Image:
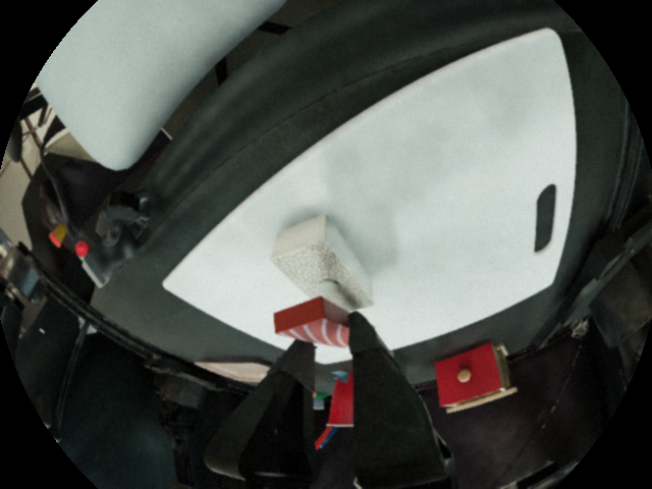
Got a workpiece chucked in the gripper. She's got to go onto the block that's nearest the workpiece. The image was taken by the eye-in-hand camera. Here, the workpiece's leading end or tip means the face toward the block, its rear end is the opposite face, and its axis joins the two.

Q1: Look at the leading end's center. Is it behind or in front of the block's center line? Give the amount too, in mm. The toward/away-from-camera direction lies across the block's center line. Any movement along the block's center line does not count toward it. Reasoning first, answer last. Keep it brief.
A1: Leading end at [334, 321], block at [328, 288]
Gap along the axis ≈ 21.5 mm
Pushed straight on, it lands at [334, 289]
Its miss has a component of 0.3 px away from the viewer
Scale that way ≈ 0.92 px/mm
Offset = 0.3 / 0.92 = 0.3 mm
=> Behind, 0.3 mm

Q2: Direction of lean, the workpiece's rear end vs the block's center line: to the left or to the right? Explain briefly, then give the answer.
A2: Leading end at [334, 321]
10 mm back along its center line: [338, 339]
If it were straight, that would be at [334, 338]
The difference has a component of 3.9 px to the right
At about 1.91 px/mm, that's 3.9 / 1.91 = 2.0 mm
Its rear end leans asin(2.0 / 10) = 12° that way, so its leading end points to the left
=> Right

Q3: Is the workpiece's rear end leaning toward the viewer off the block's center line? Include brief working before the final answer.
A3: Leading end at [334, 321]
10 mm back along its center line: [338, 339]
If it were straight, that would be at [334, 338]
The difference has a component of 1.0 px away from the viewer
At about 0.67 px/mm, that's 1.0 / 0.67 = 1.5 mm
Its rear end leans asin(1.5 / 10) = 9° that way, so its leading end points toward the viewer
=> No

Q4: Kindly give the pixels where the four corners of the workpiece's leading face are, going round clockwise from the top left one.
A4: [271, 313], [320, 295], [374, 325], [341, 335]

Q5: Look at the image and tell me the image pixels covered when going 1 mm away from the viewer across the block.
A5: 0.9

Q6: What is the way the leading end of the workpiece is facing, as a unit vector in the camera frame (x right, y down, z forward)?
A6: [-0.18, -0.79, 0.58]

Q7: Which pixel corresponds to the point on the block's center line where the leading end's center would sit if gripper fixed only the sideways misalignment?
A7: [327, 321]
